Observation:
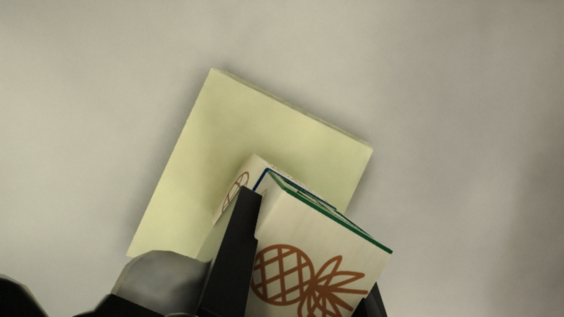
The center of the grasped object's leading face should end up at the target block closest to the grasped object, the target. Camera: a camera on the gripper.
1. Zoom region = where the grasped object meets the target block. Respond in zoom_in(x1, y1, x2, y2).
zoom_in(170, 110, 360, 300)
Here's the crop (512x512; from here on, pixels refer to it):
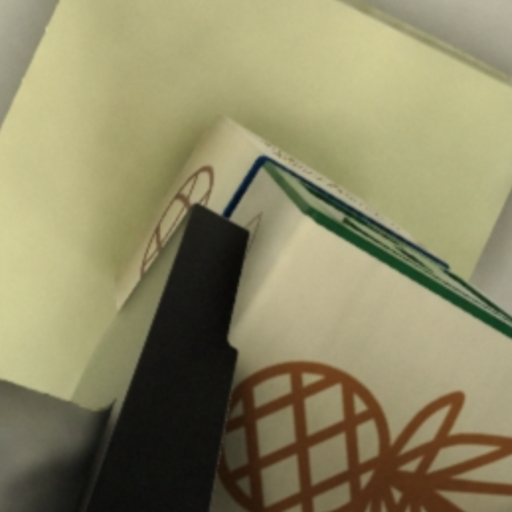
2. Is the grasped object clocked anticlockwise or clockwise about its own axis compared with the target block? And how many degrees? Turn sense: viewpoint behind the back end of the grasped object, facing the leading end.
0 degrees
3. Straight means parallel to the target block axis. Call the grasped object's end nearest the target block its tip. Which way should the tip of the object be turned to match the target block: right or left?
Left
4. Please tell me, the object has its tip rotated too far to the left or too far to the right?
Too far to the right.
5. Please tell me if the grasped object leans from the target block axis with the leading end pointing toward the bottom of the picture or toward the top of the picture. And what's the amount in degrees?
6 degrees down
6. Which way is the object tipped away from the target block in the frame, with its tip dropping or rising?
dropping
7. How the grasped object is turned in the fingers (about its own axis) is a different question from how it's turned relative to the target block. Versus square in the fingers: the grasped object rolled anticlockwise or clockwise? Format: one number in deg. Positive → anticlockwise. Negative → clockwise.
-1
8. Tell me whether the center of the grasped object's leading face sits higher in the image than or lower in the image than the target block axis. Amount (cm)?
0.05 cm lower
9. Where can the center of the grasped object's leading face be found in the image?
[305, 332]
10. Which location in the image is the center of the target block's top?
[297, 317]
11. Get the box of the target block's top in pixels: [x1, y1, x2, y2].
[124, 151, 455, 466]
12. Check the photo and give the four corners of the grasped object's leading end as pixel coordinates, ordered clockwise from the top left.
[264, 158], [473, 284], [344, 495], [127, 382]
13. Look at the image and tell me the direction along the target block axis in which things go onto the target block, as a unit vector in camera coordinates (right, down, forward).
[-0.28, -0.18, 0.94]
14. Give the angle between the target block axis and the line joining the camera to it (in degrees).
29
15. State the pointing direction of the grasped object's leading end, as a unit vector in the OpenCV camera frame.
[-0.16, -0.09, 0.98]
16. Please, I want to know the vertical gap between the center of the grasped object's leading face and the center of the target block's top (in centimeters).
0.30
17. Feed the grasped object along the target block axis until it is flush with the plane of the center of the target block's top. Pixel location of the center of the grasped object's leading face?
[298, 321]
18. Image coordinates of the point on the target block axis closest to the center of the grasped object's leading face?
[304, 327]
